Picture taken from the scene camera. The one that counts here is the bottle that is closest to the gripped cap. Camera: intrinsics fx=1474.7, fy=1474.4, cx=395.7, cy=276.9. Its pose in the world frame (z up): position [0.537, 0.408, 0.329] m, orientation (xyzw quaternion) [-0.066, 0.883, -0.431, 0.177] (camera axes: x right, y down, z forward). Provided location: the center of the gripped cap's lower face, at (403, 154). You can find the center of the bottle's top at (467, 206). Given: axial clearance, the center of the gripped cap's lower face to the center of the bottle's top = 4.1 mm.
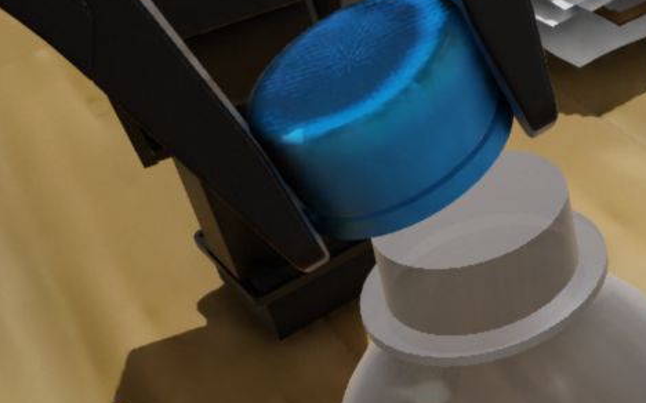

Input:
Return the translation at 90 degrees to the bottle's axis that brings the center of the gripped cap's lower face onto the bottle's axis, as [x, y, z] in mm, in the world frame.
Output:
[-9.7, 7.0, 0.0]
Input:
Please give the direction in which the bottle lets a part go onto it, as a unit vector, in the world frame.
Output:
[0.00, 0.00, -1.00]
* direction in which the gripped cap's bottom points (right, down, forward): [0.45, 0.68, 0.58]
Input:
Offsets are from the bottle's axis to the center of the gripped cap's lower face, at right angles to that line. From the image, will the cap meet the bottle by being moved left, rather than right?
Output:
No
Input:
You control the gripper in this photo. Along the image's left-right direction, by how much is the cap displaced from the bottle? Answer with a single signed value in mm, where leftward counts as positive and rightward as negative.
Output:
+6.1 mm
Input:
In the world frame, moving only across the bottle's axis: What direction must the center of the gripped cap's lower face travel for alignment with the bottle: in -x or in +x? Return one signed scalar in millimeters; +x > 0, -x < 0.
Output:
-9.7
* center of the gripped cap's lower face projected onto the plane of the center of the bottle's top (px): (411, 179)
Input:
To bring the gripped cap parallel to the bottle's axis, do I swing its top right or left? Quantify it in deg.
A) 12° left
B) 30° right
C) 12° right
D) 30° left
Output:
C
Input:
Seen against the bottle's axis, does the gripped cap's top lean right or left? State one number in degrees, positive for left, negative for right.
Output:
12
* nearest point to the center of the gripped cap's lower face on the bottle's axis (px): (459, 179)
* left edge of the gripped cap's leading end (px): (298, 207)
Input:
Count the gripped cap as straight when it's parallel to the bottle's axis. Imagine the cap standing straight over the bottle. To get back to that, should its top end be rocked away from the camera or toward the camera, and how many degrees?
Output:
Away from the camera, 3 degrees.
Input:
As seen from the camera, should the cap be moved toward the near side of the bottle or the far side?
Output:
near
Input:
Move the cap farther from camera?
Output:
No
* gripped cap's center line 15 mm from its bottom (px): (351, 68)
